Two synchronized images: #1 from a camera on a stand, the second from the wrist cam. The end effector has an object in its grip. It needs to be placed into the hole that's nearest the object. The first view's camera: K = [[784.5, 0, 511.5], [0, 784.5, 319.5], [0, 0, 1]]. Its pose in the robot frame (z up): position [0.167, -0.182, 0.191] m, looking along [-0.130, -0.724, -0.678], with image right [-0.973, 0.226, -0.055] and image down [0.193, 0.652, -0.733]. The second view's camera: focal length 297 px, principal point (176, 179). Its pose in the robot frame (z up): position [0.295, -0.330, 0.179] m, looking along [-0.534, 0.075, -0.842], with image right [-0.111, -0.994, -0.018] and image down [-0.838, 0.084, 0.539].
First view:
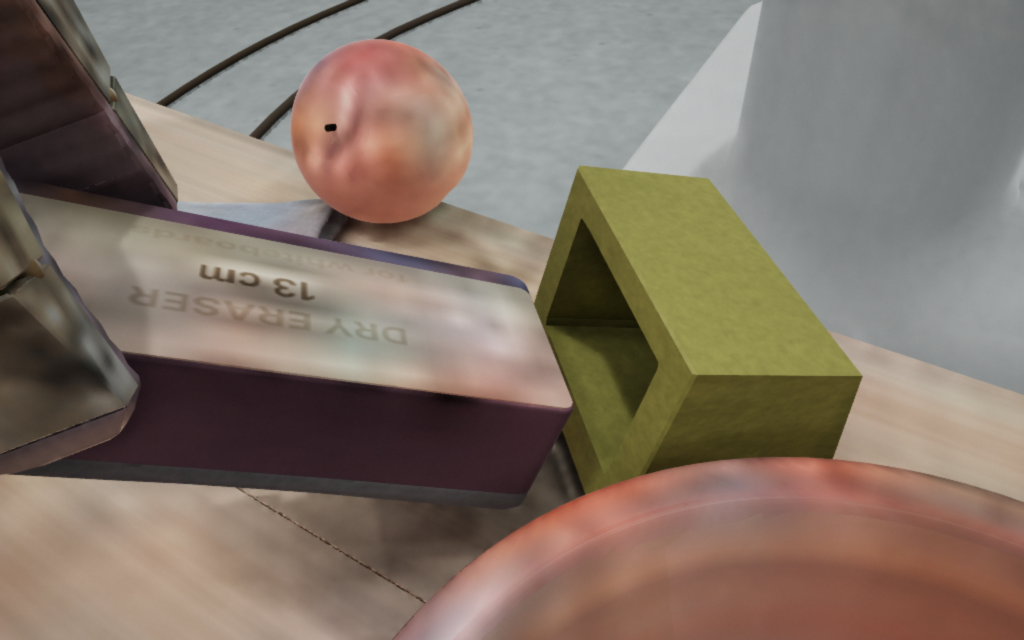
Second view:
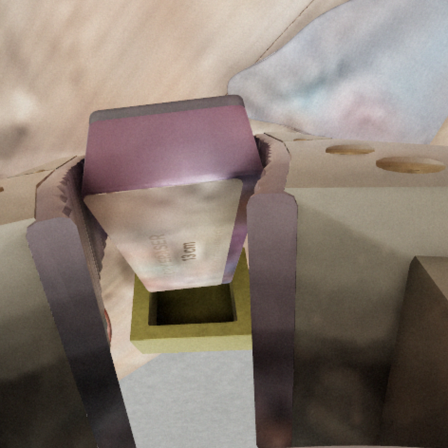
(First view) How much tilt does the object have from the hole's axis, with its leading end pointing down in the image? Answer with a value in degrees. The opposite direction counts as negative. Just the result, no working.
7

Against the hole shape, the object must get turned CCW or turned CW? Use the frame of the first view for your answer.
CW

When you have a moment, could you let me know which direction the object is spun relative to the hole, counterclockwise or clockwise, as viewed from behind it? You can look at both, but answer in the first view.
Counterclockwise

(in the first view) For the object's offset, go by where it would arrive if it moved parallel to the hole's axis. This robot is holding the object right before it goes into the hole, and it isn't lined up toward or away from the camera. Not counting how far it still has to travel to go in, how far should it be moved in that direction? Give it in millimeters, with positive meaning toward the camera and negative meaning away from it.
+10.5 mm

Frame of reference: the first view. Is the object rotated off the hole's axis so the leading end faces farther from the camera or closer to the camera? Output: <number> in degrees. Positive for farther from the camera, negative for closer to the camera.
4
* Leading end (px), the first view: (525, 387)
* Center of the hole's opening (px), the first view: (593, 340)
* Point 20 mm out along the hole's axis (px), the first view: (518, 338)
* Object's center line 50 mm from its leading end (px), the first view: (333, 361)
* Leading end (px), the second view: (187, 261)
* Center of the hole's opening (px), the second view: (191, 293)
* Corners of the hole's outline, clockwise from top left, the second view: (150, 269), (229, 264), (237, 321), (148, 326)
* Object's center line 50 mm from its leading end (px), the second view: (182, 233)
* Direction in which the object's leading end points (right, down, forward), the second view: [0.07, 0.53, 0.84]
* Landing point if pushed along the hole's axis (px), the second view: (188, 270)
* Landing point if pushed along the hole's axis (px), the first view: (576, 387)
